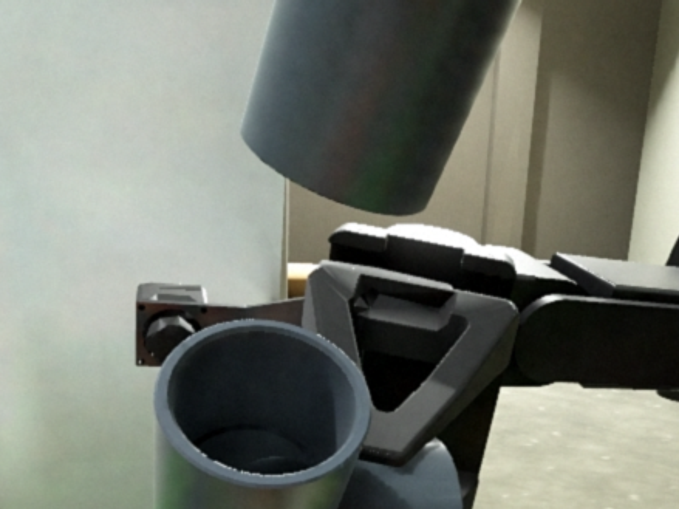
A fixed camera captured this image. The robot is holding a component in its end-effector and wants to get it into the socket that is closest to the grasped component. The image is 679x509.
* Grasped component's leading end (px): (337, 164)
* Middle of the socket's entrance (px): (268, 394)
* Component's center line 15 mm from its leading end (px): (372, 69)
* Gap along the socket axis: 37.3 mm
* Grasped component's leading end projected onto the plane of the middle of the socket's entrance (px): (299, 329)
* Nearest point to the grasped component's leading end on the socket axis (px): (303, 225)
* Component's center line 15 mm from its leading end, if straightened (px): (359, 71)

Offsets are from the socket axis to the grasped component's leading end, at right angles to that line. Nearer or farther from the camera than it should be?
farther

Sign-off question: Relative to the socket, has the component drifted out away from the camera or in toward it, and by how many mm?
Out away from the camera, 17.5 mm

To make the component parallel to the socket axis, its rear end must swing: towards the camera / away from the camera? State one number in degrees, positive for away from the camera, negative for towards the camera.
-12

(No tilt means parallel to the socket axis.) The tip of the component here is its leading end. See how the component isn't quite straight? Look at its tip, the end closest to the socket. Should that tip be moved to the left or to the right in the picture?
Right

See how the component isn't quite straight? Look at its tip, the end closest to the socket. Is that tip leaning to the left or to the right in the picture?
Left

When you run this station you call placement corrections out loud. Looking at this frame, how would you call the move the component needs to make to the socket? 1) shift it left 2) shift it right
1

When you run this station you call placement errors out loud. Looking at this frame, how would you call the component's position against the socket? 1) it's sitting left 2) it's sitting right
2
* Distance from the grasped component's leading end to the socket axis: 17.8 mm
